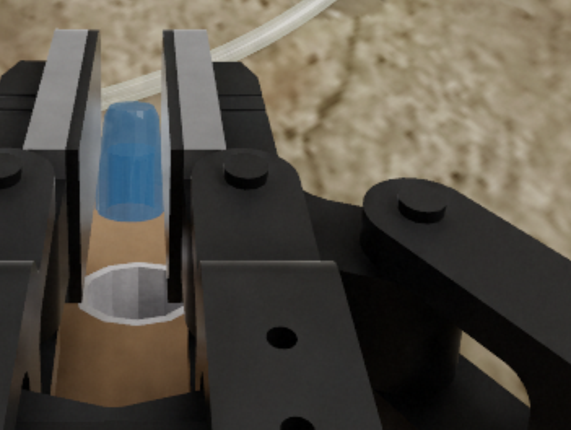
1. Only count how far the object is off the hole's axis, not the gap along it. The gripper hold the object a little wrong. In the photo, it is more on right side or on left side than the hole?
Left side
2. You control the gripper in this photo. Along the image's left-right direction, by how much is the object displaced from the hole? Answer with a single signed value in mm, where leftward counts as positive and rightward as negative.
+1.1 mm
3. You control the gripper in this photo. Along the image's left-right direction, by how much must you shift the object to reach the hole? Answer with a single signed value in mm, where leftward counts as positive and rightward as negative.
-1.1 mm
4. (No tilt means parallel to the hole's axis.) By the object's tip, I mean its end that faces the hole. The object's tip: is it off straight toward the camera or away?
Toward, by 4°.
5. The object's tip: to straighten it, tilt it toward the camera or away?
Away, by 4°.
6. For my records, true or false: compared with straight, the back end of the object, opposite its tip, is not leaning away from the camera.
False
